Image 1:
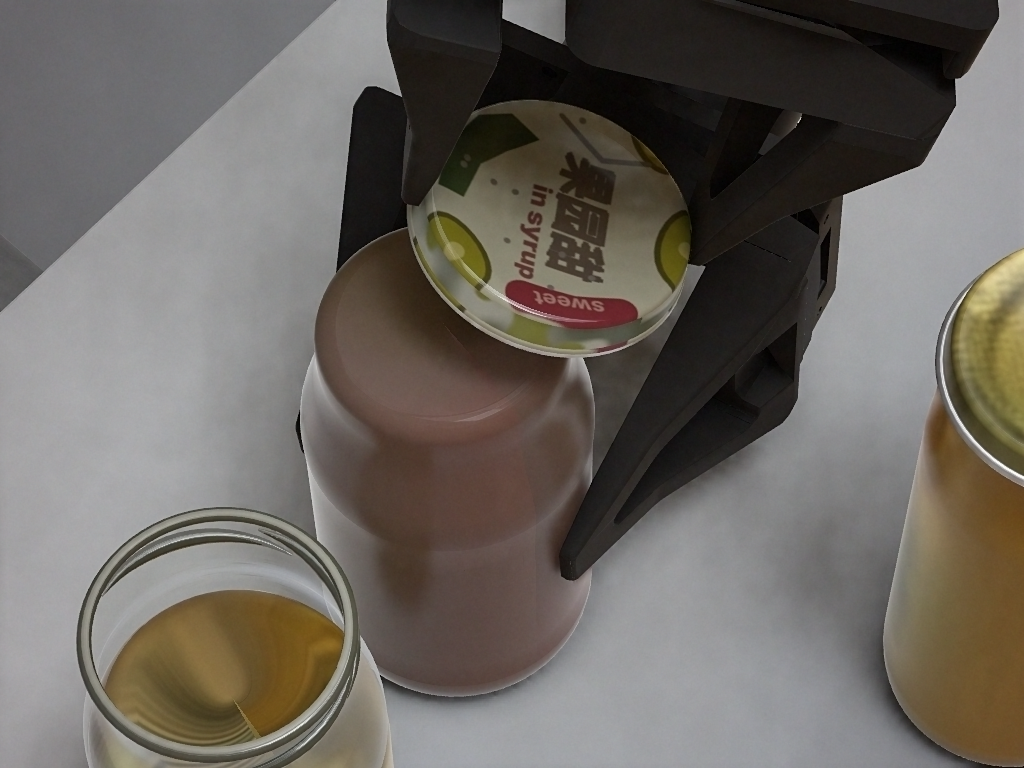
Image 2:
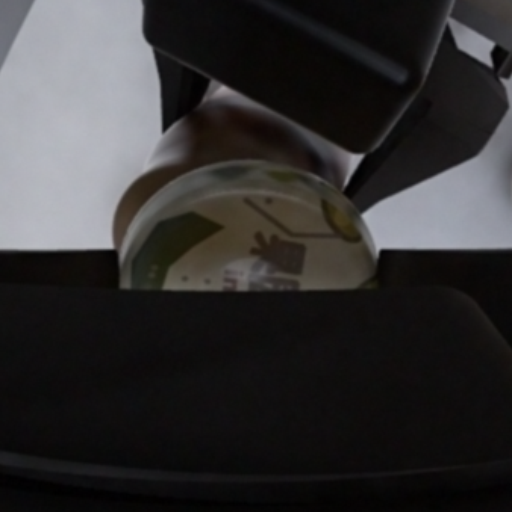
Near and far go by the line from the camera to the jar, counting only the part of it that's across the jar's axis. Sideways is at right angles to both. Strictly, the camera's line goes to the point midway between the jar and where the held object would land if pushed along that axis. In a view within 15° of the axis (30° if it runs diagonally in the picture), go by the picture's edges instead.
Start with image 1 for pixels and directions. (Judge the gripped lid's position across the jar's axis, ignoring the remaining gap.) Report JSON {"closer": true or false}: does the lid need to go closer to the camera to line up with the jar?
{"closer": true}

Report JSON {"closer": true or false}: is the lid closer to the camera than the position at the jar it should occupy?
{"closer": false}

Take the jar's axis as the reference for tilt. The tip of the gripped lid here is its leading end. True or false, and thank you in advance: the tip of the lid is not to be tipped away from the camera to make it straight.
False

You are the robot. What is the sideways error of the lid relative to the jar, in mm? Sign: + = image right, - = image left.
+21.6 mm

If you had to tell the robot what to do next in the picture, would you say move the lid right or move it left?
I'd say move it left.

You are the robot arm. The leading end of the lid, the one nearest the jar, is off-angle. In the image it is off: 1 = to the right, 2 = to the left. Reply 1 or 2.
2

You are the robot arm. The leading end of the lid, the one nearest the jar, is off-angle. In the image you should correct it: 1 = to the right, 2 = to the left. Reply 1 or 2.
1
